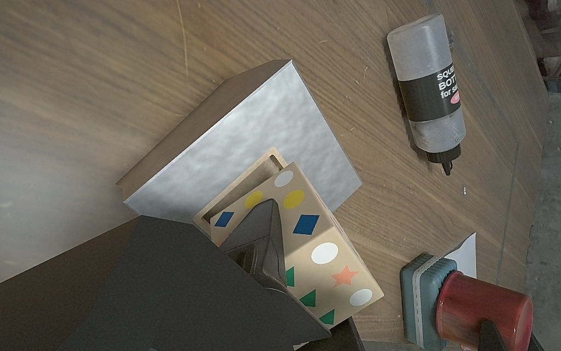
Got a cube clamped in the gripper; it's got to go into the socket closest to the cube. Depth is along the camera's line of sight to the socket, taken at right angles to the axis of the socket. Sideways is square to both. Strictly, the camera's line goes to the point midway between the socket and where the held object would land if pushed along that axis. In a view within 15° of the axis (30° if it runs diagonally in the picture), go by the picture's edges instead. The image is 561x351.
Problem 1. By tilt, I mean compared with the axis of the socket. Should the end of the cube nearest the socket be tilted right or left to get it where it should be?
left
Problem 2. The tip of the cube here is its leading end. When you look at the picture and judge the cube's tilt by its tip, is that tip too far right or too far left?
The tip is too far right.
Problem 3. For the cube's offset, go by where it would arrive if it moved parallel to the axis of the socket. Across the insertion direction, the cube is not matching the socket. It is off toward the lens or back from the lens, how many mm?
Toward the lens, 4.3 mm.
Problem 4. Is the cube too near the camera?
Yes
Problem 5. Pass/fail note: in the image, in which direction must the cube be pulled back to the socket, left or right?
Left
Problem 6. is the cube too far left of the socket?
no
